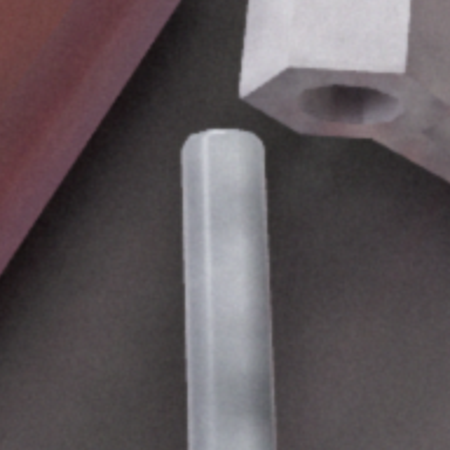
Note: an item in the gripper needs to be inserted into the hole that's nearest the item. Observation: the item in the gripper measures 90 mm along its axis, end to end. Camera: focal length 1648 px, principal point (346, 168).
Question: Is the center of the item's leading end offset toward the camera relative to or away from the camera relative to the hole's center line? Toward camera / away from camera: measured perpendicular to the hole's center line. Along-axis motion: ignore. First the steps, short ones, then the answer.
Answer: Leading end at (222, 139), hole at (349, 105)
Gap along the axis ≈ 4.8 mm
Pushed straight in, it lands at (228, 82)
Its miss has a component of 11.3 px toward the camera
Scale that way ≈ 4.37 px/mm
Offset = 11.3 / 4.37 = 2.6 mm
Answer: Toward

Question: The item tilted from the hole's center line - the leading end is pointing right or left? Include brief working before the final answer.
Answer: Leading end at (222, 139)
20 mm back along its center line: (230, 388)
If it were straight, that would be at (195, 388)
The difference has a component of 34.8 px right
At about 13.3 px/mm, that's 34.8 / 13.3 = 2.6 mm
Its rear end leans asin(2.6 / 20) = 7° that way, so its leading end points left
Answer: Left

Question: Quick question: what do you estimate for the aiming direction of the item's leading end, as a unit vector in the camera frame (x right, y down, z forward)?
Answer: [-0.06, -0.94, 0.33]

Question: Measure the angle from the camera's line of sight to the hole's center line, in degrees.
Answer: 69°

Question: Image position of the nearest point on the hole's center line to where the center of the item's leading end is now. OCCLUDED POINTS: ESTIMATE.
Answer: (344, 161)
